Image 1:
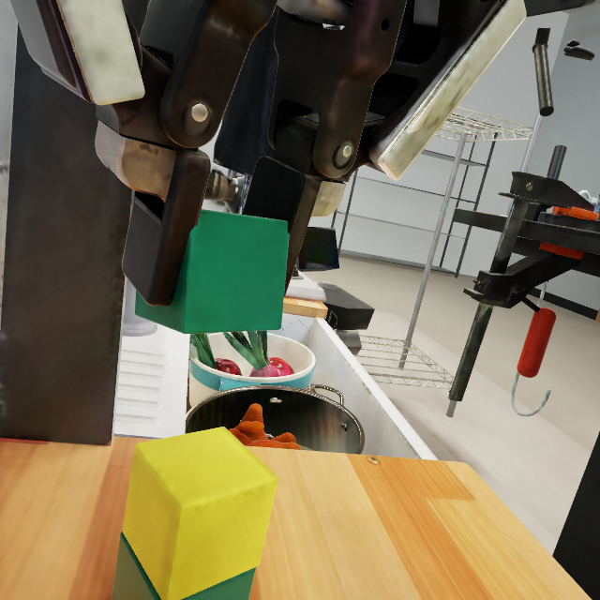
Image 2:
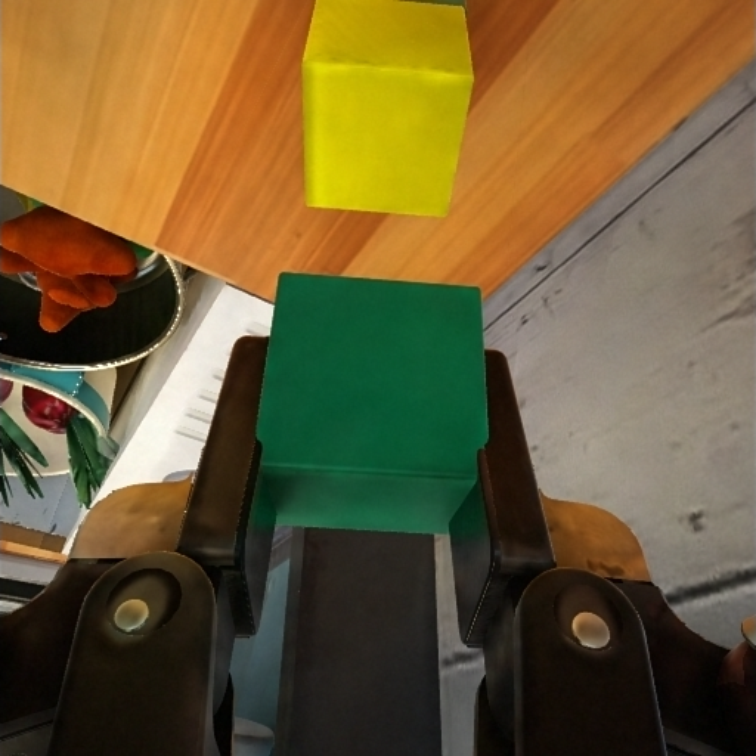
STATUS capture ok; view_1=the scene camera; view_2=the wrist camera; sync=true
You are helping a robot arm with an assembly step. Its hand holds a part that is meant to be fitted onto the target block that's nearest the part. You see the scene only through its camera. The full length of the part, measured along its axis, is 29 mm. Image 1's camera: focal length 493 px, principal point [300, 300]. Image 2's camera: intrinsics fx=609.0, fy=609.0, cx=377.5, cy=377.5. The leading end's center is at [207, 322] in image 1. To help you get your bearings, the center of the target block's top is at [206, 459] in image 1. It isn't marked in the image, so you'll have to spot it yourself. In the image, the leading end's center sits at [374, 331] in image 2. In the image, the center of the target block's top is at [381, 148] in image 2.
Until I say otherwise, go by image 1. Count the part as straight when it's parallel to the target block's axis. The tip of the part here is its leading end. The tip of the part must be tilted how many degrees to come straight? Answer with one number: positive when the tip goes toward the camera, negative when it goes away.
-8°
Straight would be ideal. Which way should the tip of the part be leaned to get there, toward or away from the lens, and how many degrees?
Away from the lens, 8°
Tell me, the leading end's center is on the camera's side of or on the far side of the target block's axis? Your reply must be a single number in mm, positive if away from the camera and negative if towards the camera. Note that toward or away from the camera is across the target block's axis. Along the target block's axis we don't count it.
8.5
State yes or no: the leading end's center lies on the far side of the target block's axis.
Yes
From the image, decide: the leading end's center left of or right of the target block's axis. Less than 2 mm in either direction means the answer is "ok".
Left
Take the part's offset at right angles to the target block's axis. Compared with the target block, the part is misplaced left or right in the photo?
Left
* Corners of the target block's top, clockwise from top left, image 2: [300, 61], [475, 76], [447, 219], [304, 208]
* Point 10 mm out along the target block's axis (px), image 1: [212, 427]
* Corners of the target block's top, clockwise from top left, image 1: [133, 442], [224, 425], [280, 477], [182, 506]
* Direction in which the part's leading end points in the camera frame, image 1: [-0.09, 0.99, 0.10]
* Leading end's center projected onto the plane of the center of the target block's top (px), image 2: [380, 196]
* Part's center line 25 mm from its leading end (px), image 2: [367, 477]
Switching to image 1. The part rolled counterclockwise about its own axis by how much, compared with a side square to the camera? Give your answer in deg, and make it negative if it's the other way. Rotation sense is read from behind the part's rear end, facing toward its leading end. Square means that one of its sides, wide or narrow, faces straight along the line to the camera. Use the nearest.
31
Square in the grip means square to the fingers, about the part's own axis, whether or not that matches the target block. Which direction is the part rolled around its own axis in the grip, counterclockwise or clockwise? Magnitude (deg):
0°
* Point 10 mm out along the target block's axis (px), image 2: [380, 180]
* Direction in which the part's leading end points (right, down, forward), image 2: [0.04, -0.88, 0.46]
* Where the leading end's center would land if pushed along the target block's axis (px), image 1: [187, 440]
